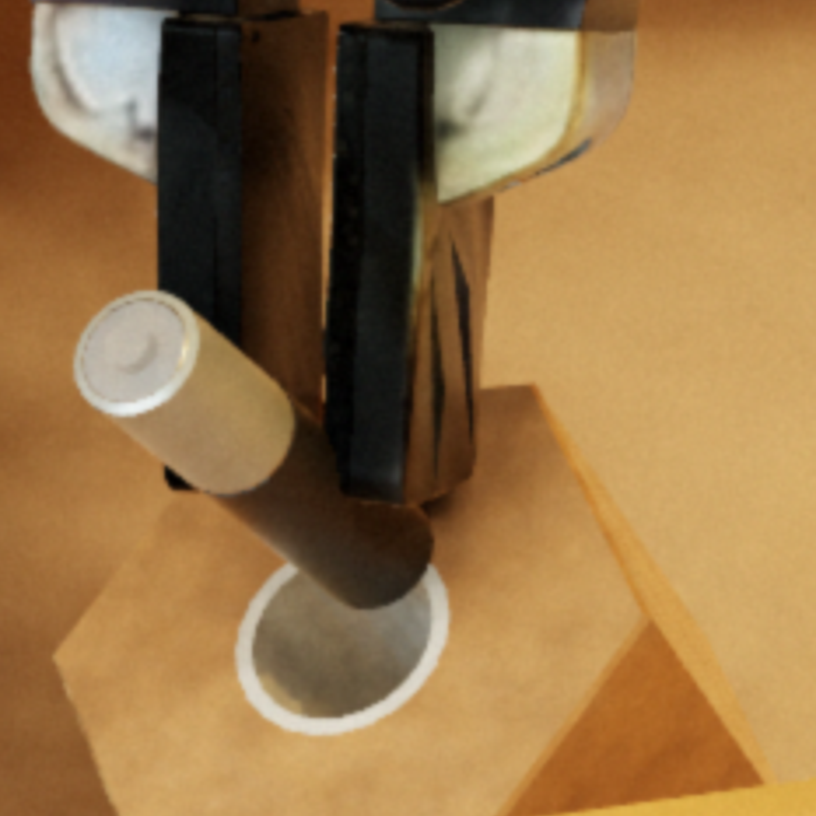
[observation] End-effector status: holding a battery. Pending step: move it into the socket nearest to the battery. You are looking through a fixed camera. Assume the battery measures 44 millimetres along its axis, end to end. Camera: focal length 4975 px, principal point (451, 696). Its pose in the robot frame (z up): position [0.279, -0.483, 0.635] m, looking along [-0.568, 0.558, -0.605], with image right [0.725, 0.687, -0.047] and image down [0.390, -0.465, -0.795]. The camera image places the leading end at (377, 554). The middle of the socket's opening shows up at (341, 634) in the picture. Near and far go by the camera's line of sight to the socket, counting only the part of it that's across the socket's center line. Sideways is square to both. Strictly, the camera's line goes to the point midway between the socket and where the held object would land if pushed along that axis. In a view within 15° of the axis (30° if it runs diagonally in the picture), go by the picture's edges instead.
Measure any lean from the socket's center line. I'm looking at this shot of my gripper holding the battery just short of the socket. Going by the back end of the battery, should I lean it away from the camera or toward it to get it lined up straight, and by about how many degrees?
Away from the camera, 6°
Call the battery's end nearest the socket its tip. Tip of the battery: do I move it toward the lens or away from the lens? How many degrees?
Toward the lens, 6°
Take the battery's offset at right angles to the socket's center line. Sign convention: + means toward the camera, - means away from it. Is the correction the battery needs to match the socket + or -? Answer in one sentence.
The correction is +.
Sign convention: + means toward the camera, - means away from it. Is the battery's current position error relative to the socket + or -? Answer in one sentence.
The error is -.
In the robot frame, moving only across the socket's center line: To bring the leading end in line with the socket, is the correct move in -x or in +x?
+x
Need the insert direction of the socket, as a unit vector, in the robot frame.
[0.00, 0.48, -0.88]
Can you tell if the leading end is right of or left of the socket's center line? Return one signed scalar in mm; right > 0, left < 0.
6.3
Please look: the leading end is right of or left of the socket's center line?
Right
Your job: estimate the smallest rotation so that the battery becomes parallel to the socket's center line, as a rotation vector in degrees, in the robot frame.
[-9, -3, -1]
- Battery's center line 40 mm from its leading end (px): (149, 362)
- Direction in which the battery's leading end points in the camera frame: [0.41, 0.33, 0.85]
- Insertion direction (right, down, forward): [0.37, 0.48, 0.80]
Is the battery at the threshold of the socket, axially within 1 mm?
Yes
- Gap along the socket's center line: 0.7 mm
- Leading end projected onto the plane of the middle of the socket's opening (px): (381, 558)
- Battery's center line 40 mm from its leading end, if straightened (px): (175, 287)
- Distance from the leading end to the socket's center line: 7.3 mm
